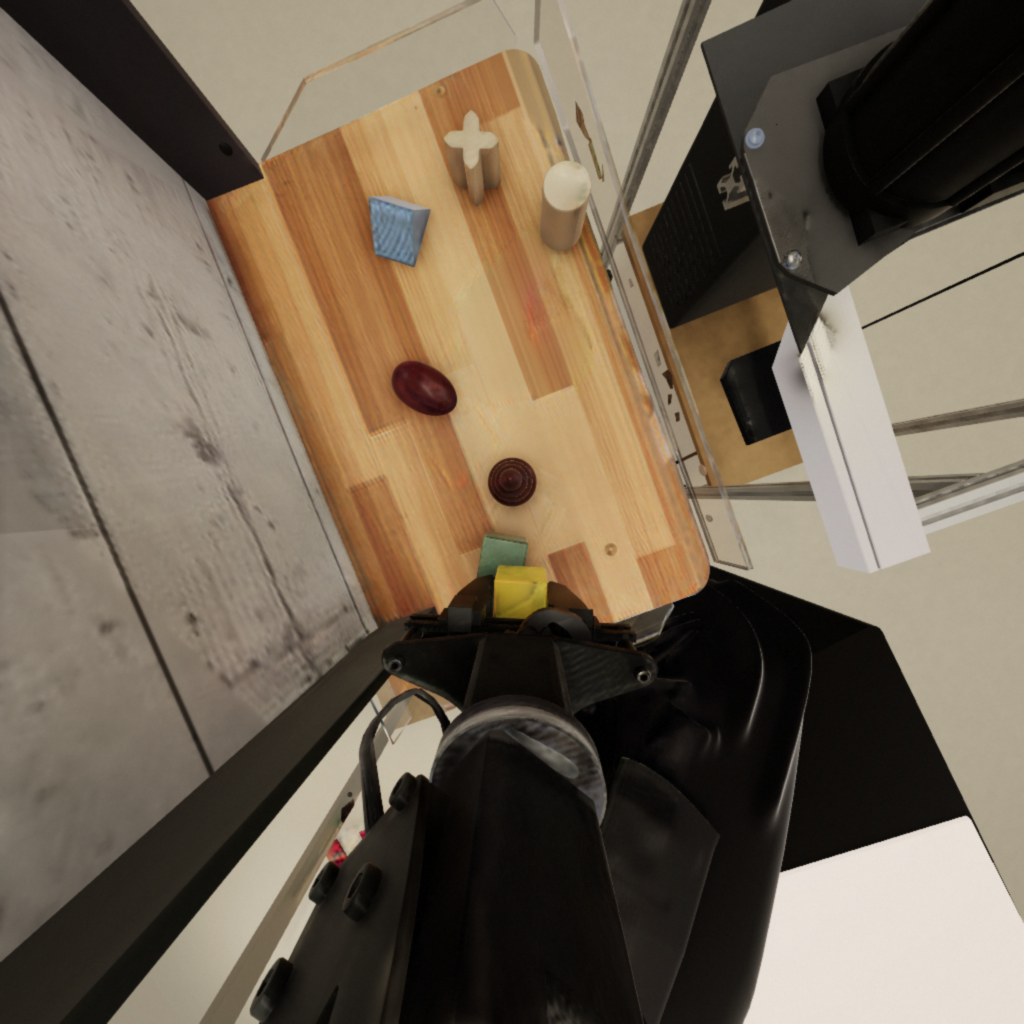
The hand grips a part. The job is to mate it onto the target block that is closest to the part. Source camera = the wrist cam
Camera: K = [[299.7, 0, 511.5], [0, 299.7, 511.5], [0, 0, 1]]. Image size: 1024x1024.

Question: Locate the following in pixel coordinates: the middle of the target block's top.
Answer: (498, 586)
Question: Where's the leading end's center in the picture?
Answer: (520, 588)
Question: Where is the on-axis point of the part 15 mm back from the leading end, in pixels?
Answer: (520, 598)
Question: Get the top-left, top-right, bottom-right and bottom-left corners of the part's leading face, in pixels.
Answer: (498, 564), (545, 567), (542, 612), (496, 609)
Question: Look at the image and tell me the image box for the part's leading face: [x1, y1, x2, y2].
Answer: [496, 564, 545, 612]
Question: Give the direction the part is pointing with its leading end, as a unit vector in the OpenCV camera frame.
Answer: [0.03, -0.11, 0.99]
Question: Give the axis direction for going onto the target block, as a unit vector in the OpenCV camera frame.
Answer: [0.03, -0.06, 1.00]
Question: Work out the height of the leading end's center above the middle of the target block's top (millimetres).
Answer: 4.8 mm
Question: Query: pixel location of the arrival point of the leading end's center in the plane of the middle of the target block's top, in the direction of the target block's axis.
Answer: (520, 586)
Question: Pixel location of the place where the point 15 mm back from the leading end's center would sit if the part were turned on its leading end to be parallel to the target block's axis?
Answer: (520, 596)
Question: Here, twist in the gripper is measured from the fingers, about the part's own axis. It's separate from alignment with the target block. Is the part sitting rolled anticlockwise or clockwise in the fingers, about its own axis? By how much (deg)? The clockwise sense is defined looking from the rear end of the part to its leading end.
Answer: Clockwise, 0.1°
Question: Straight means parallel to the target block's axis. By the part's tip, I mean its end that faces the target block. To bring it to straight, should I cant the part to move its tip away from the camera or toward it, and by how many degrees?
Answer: Tip away from the camera, 3.0°
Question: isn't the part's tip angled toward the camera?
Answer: yes
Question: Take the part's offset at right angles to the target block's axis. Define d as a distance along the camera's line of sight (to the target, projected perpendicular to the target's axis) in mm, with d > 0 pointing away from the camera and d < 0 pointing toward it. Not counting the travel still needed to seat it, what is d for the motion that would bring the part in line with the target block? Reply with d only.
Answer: 1.7
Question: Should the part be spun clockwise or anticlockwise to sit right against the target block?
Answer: clockwise
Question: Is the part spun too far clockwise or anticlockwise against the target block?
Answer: anticlockwise
